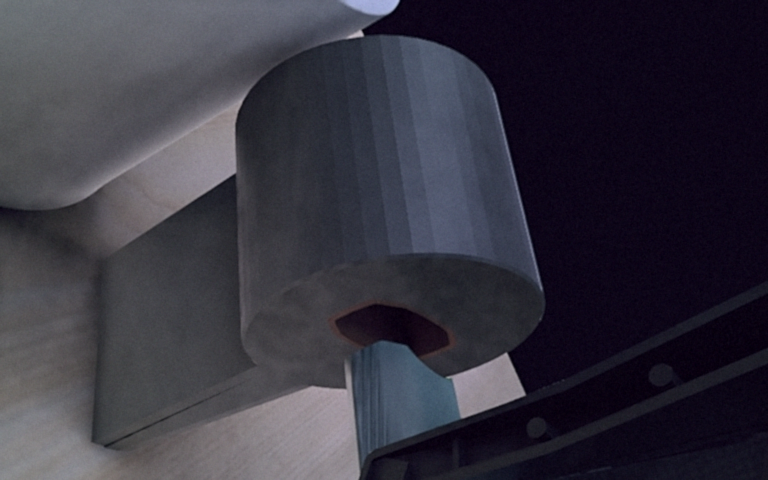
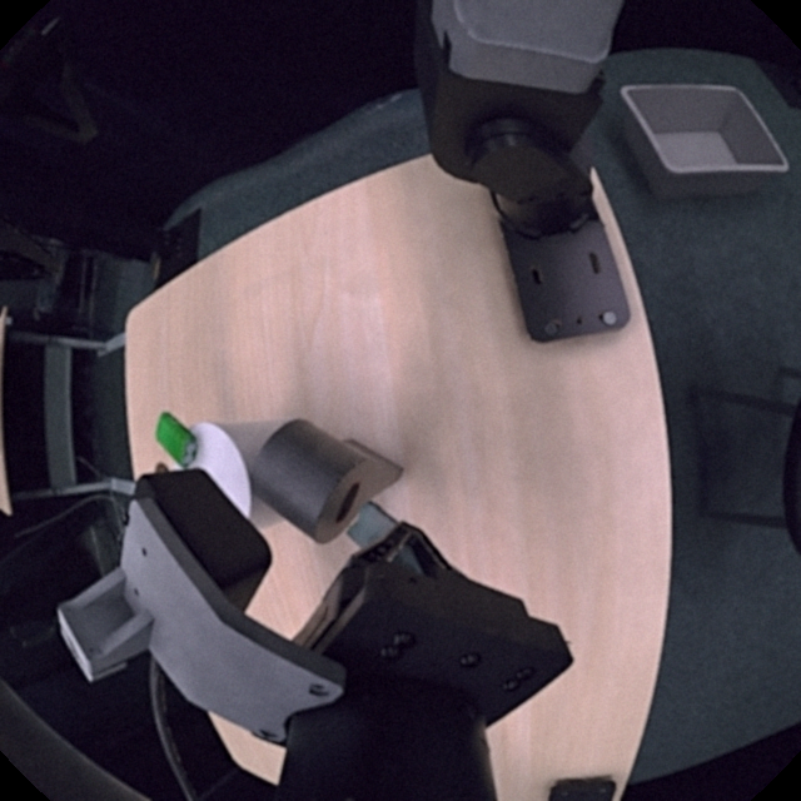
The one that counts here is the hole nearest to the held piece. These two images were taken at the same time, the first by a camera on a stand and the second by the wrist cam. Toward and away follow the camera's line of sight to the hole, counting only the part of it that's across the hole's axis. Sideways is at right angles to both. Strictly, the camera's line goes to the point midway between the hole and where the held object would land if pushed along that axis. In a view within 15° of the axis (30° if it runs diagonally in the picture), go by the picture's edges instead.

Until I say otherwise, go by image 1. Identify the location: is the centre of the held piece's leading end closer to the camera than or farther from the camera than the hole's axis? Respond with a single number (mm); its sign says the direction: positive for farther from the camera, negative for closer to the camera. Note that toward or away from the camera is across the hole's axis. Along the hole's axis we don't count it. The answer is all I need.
-3
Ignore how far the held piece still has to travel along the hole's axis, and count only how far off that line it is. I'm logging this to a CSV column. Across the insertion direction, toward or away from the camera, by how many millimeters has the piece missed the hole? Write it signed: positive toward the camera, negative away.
3
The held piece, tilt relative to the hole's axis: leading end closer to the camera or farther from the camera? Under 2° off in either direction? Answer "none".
Farther
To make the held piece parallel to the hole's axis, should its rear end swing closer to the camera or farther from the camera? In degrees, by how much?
Farther, 9°
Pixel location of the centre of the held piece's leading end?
[401, 375]
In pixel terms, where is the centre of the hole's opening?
[395, 333]
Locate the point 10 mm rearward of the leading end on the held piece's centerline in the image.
[409, 426]
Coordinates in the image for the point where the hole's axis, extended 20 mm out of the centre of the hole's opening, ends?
[409, 438]
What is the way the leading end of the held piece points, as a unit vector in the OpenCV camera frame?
[-0.12, -0.75, 0.65]
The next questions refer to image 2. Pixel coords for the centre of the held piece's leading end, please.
[359, 517]
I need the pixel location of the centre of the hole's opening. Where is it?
[347, 503]
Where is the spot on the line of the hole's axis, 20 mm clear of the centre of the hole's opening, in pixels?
[378, 522]
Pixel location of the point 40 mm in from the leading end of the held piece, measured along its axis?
[415, 566]
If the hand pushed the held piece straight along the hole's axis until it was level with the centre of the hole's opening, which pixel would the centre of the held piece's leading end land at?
[344, 507]
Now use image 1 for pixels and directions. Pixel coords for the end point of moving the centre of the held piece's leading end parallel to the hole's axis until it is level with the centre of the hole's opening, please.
[395, 326]
